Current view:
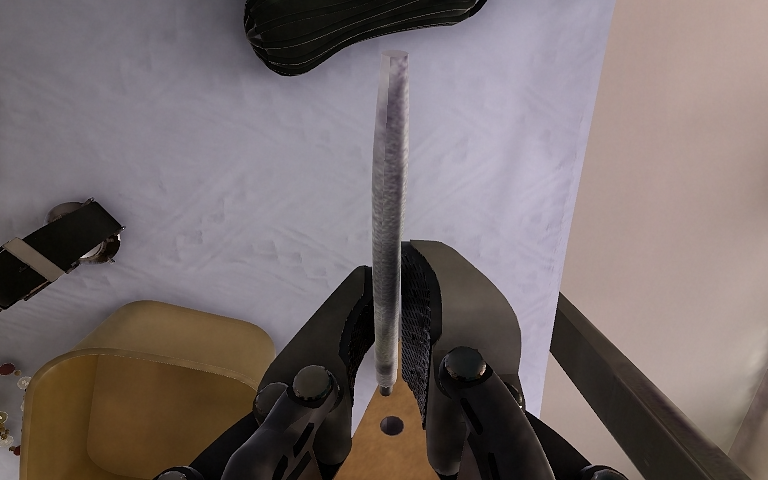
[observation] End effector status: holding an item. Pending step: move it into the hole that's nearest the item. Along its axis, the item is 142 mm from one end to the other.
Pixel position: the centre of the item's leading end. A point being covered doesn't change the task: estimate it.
(385, 390)
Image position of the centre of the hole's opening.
(392, 425)
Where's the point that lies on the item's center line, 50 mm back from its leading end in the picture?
(387, 320)
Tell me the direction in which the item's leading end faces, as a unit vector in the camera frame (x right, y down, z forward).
[-0.01, 0.77, 0.64]
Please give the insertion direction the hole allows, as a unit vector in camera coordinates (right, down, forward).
[-0.01, 0.92, 0.39]
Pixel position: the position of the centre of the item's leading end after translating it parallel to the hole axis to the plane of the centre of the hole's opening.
(385, 414)
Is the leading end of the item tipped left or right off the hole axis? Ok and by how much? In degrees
Left, 1°
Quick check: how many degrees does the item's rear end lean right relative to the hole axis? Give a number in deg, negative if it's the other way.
1
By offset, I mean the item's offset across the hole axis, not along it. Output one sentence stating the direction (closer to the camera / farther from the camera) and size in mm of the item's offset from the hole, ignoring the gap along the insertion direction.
The item is 6 mm farther from the camera.
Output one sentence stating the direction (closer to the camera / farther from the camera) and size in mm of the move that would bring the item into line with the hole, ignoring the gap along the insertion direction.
Move it 6 mm closer to the camera.
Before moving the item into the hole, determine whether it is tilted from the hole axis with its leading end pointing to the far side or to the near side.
Far side
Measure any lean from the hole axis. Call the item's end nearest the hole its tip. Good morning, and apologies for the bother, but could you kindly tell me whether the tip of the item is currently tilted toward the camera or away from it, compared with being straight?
Away
